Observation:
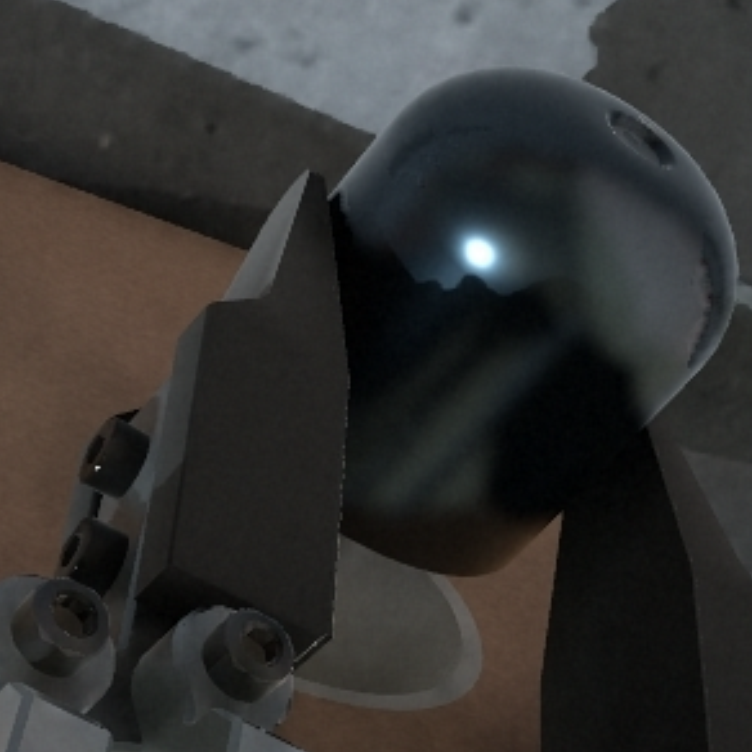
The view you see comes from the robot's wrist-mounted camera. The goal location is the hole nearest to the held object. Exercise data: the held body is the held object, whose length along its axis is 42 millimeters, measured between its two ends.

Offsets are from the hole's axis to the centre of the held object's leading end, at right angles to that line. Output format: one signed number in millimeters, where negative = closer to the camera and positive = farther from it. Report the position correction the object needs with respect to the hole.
-5
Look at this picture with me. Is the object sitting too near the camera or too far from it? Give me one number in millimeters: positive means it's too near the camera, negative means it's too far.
-5 mm
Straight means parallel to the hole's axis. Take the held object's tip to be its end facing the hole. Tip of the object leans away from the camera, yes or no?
Yes
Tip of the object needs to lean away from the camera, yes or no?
No
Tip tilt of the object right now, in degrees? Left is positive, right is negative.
+11°
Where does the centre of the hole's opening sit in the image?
(292, 576)
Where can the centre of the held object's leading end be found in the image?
(371, 441)
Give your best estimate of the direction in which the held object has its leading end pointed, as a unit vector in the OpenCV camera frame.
[-0.56, 0.66, 0.51]
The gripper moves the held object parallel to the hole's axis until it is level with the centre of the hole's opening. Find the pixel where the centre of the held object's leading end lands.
(307, 557)
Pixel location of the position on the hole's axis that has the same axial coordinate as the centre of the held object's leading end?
(357, 458)
